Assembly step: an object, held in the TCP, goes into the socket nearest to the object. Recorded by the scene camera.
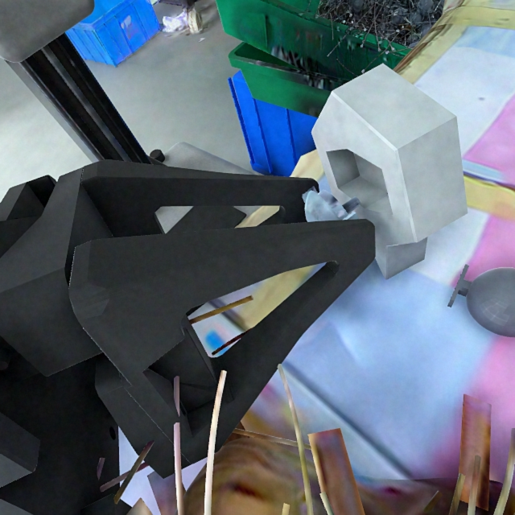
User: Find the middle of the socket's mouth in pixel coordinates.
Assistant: (356, 180)

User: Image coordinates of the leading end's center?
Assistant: (357, 200)

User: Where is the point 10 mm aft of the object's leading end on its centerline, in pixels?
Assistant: (333, 218)

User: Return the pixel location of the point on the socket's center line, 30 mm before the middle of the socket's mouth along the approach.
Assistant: (278, 223)

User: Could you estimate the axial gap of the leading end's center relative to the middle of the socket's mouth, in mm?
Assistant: 2.0 mm

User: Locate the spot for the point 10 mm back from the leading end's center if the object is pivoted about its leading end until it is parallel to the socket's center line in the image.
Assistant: (332, 214)

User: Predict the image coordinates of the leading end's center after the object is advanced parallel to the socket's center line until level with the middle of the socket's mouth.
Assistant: (362, 197)

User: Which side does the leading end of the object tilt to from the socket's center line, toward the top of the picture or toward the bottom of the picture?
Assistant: up

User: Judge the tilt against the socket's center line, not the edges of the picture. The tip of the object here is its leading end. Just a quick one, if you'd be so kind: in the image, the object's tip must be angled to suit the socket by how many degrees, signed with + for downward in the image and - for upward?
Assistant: +7°

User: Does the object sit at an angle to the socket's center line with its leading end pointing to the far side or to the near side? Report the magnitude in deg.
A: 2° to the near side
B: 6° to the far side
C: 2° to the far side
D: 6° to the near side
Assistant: D

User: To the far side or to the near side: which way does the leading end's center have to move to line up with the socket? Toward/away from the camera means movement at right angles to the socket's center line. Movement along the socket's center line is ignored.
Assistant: near side

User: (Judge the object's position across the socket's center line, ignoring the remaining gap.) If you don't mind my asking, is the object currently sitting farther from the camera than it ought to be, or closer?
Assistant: farther

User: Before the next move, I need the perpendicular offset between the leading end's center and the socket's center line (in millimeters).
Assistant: 6.6 mm
